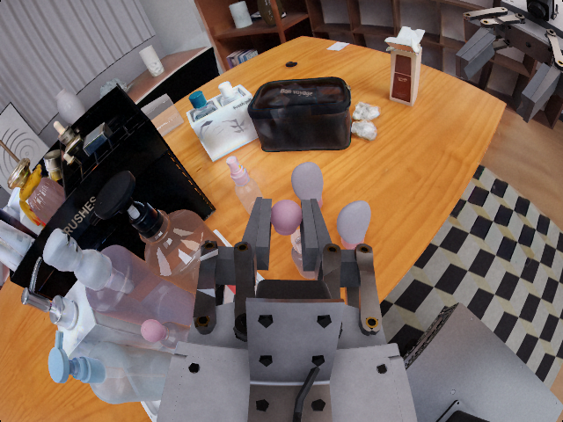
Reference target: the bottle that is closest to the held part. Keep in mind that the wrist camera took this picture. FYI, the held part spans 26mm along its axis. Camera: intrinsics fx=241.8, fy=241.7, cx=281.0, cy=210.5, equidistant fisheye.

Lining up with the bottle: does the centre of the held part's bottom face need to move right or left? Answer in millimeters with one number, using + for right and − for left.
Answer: 8.2
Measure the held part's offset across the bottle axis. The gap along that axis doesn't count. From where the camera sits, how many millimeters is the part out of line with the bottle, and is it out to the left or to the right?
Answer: 8.2 mm, to the left
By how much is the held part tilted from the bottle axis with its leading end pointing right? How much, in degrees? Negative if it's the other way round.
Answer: -16
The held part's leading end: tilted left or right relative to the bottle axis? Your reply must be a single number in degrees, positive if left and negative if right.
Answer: 16
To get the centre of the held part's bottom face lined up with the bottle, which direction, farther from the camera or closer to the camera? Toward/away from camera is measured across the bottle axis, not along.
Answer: farther
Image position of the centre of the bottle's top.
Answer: (299, 236)
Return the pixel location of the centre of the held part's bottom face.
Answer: (285, 226)
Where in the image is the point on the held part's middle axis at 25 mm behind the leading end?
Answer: (286, 205)
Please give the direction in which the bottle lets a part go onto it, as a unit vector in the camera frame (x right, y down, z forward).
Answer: [0.22, 0.53, 0.82]
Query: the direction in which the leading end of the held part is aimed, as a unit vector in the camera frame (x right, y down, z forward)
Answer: [-0.03, 0.66, 0.75]
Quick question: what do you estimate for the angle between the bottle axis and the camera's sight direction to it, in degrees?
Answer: 28 degrees
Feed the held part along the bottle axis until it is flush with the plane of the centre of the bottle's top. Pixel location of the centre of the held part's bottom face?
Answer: (293, 244)
